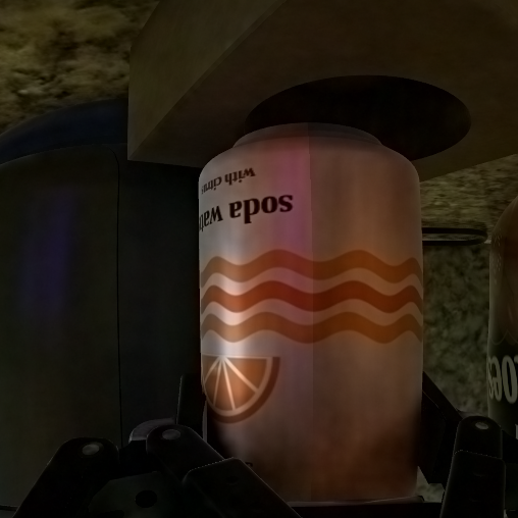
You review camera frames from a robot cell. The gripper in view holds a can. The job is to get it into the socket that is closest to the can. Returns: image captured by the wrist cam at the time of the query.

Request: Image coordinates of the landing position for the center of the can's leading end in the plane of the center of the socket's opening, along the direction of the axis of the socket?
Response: (307, 140)

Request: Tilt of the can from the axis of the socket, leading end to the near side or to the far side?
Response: near side

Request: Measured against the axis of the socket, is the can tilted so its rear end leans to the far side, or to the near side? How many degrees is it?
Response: 3 degrees to the far side

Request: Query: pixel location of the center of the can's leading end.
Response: (307, 149)

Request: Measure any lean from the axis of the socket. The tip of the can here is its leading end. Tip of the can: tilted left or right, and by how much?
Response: Right by 2°

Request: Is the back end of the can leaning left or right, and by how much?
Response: Left, 2°

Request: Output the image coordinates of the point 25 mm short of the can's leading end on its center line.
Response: (310, 227)

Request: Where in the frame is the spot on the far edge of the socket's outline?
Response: (356, 167)

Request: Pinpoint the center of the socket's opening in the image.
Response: (358, 129)

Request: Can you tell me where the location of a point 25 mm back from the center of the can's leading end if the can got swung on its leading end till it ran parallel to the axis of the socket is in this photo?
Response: (312, 226)

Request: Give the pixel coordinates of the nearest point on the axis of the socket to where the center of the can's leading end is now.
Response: (359, 139)

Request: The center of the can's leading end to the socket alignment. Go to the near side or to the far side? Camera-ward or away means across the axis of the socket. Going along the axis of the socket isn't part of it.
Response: near side

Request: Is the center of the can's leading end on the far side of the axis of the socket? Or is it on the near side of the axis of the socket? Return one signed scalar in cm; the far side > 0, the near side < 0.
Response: 0.62
